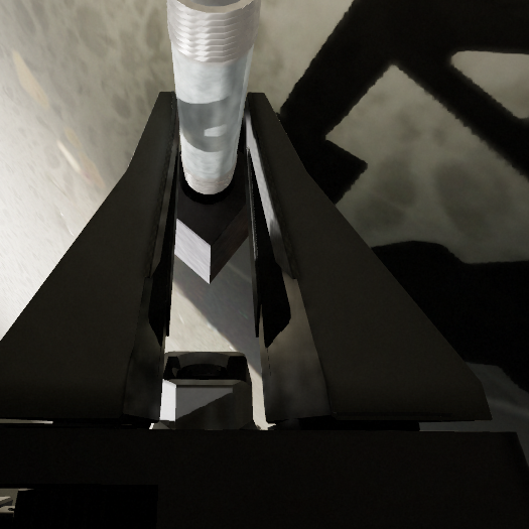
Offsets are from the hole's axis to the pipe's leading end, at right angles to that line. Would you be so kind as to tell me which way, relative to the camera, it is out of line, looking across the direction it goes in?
Away from the camera
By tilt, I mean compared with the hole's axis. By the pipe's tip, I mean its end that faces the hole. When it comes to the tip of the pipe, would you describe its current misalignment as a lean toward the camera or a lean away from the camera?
Away
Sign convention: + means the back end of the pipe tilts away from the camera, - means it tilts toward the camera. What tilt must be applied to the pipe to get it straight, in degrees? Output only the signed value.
+6
